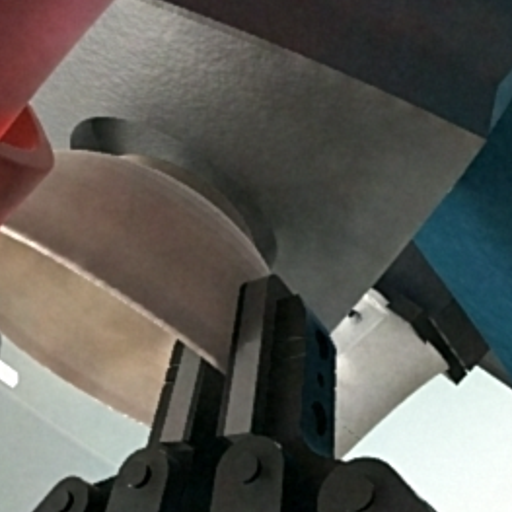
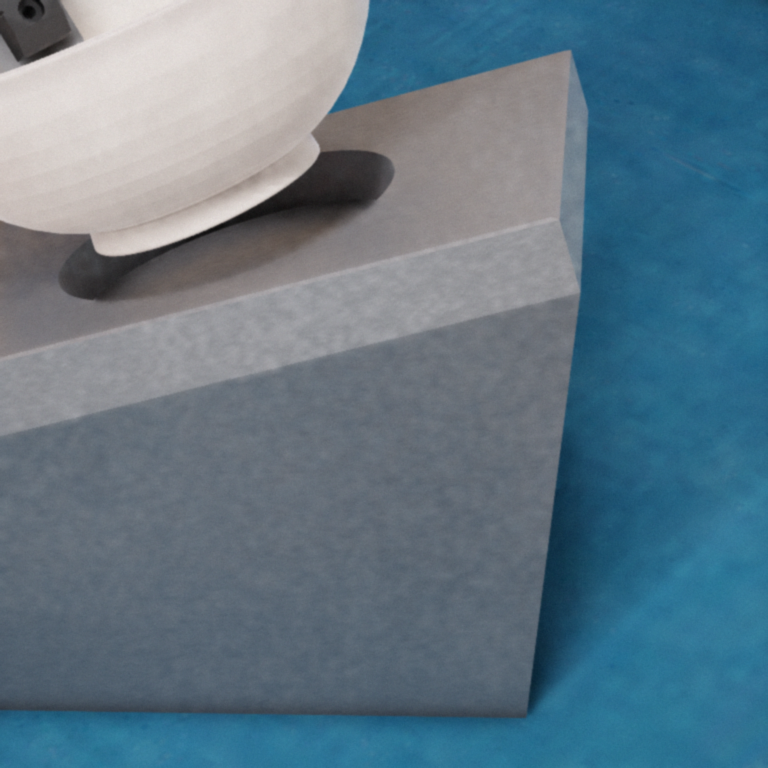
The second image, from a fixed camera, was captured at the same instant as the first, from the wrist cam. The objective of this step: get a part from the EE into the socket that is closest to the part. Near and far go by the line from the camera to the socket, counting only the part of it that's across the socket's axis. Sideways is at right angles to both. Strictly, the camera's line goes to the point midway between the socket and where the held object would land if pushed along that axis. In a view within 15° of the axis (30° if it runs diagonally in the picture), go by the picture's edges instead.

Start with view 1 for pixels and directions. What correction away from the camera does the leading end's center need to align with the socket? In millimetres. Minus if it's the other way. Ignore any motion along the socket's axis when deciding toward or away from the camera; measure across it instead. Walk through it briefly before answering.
View 1: leading end at (175, 220), socket at (169, 207)
View 2: leading end at (208, 198), socket at (227, 222)
Let g be the gap along the axis, d the offset away from view 1's camera, and s the offset to the right in view 1
s ≈ 4.0 mm
In view 1 it looks 2.4 mm out along the axis: 0.91 g + 0.41 d - 0.01 s = 2.4
In view 2 it looks -2.4 mm across the axis (right is positive): 0.87 d + 0.5 s = -2.4
Solving: g = 5.0 mm, d = -5.1 mm
Final answer: 5.1
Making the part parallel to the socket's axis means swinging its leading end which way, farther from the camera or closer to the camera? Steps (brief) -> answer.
If it were straight, the part would be seen about 67° from end-on
It's seen about 61° from end-on
Its tail end leans 67 - 61 = 6° closer to the camera, so its leading end points farther from the camera
Final answer: closer
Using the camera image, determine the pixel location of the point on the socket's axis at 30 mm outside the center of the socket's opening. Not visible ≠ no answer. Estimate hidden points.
(121, 281)
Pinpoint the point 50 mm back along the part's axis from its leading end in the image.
(92, 351)
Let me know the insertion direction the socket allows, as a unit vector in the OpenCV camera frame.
[0.45, -0.74, 0.50]
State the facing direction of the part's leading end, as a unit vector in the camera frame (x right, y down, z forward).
[0.42, -0.69, 0.59]
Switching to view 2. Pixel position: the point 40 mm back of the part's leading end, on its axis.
(135, 39)
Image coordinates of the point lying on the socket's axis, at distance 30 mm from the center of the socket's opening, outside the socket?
(185, 99)
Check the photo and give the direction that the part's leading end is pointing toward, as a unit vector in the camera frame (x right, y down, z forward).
[0.38, 0.87, 0.31]
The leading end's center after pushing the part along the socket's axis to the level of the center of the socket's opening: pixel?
(214, 218)
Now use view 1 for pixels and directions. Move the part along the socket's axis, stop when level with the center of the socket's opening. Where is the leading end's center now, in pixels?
(183, 208)
